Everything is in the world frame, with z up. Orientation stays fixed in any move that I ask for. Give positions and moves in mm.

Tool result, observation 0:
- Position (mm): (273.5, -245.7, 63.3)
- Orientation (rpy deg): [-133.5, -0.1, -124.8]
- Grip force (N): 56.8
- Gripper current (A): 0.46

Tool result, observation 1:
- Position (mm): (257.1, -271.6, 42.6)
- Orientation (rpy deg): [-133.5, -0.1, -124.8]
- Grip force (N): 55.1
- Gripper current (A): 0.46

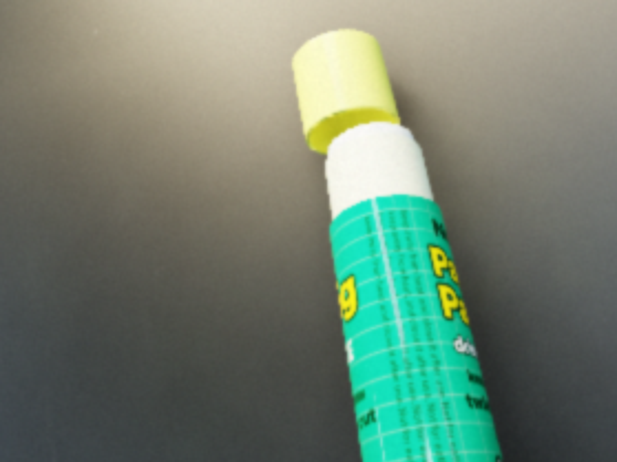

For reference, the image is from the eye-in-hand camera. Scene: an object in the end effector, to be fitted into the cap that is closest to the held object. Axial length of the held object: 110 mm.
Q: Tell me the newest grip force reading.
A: 55.1 N
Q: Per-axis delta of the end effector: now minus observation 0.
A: (-16.4, -25.9, -20.7)
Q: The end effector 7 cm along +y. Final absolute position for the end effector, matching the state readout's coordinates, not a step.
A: (257.1, -201.6, 42.6)
